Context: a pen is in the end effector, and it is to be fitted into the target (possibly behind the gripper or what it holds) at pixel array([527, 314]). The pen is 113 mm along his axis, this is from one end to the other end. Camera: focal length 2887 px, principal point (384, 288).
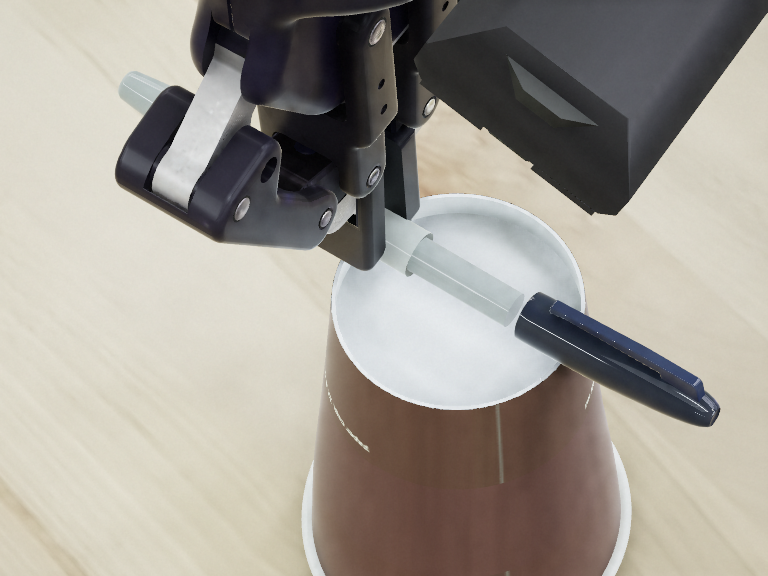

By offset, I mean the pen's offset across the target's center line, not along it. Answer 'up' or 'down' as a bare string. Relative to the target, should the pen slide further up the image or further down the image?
up

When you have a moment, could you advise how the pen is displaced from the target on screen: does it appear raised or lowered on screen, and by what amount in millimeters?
Lowered, 1 mm

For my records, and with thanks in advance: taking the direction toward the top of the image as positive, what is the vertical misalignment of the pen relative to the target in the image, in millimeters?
-1 mm

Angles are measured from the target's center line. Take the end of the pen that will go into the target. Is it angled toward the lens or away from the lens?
Away from the lens

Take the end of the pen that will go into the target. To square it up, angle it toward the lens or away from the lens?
Toward the lens

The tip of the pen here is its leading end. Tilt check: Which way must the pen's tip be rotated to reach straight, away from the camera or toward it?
The tip must be rotated 3.0° toward the camera.

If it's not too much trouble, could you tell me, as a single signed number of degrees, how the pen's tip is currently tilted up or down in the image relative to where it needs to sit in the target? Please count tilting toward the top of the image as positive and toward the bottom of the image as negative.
-1.6°

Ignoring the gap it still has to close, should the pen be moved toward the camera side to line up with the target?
No

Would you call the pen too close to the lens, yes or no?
Yes

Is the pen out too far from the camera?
No
